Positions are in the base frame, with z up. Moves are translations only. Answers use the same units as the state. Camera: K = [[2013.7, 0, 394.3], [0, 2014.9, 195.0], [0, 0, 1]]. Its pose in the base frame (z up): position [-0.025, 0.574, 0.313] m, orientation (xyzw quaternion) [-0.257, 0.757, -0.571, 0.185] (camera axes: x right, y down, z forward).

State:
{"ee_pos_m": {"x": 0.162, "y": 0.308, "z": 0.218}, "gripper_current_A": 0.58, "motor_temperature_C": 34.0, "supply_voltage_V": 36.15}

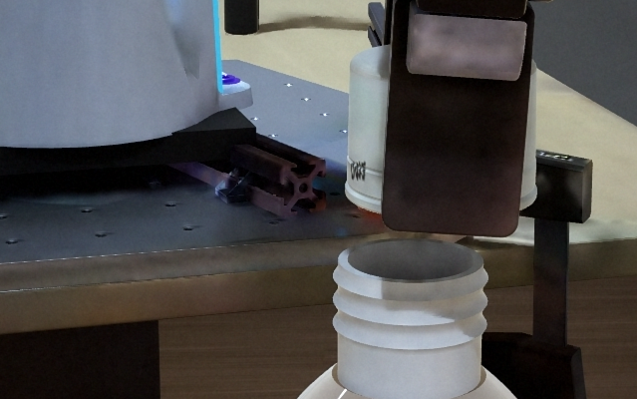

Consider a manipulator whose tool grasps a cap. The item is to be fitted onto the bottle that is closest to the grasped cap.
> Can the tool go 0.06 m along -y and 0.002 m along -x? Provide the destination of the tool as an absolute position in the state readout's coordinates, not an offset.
{"x": 0.160, "y": 0.248, "z": 0.218}
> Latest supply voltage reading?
36.15 V
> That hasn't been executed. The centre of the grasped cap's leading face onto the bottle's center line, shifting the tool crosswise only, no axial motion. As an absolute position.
{"x": 0.168, "y": 0.308, "z": 0.218}
